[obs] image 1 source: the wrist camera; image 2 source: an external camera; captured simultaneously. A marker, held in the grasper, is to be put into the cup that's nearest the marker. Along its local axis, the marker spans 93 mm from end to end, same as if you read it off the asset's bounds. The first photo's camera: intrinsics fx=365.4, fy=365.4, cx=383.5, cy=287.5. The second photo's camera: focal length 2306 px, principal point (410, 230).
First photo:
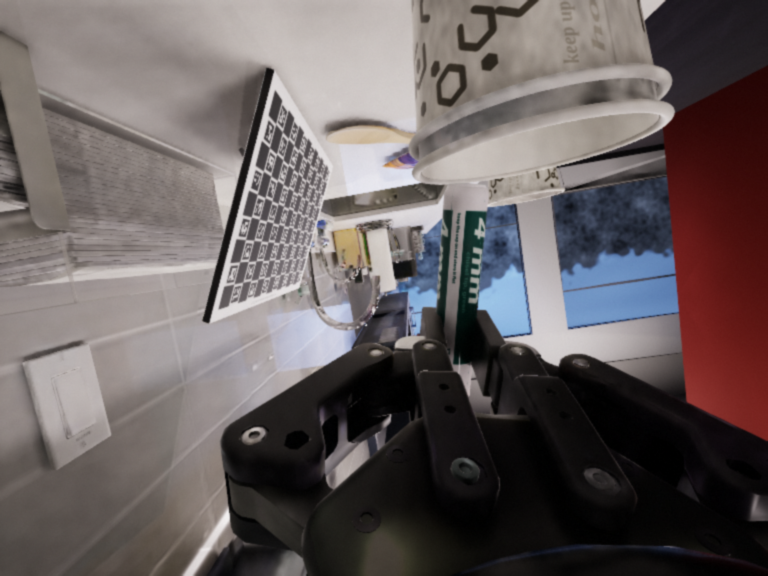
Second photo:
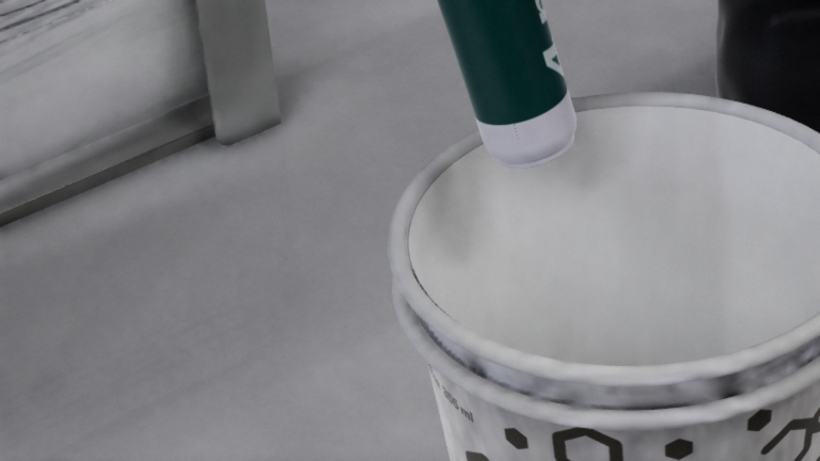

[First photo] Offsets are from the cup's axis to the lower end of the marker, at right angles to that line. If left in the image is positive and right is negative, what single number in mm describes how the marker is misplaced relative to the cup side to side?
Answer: +23.7 mm
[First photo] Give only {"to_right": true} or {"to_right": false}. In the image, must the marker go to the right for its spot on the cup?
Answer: {"to_right": true}
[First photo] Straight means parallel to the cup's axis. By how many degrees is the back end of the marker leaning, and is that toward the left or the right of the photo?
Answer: 13°, toward the left.
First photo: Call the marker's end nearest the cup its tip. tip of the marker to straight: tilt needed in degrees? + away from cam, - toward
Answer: +4°
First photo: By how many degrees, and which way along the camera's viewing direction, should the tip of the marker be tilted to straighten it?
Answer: 4° away from the camera
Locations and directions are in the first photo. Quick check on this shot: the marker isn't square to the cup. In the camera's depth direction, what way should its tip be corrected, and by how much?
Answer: Away from the camera, 4°
